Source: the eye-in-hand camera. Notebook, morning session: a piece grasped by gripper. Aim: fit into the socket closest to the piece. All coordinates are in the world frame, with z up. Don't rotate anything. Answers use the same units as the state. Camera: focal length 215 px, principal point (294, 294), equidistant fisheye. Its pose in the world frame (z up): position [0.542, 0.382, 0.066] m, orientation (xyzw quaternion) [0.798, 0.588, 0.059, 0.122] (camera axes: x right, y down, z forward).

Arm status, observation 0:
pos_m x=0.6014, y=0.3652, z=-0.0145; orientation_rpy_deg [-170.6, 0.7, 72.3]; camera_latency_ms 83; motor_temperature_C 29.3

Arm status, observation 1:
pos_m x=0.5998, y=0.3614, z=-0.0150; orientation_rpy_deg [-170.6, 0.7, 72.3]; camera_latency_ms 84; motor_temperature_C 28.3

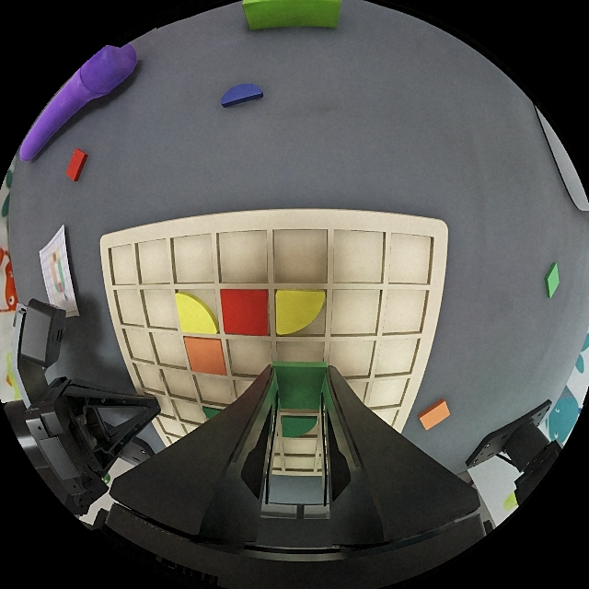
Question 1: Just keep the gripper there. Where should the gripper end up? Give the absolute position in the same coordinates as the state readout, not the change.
x=0.5998, y=0.3614, z=-0.0150
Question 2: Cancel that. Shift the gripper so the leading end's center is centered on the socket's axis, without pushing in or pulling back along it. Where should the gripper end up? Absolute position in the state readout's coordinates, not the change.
x=0.6021, y=0.3607, z=-0.0150
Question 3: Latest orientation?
[-170.6, 0.7, 72.3]
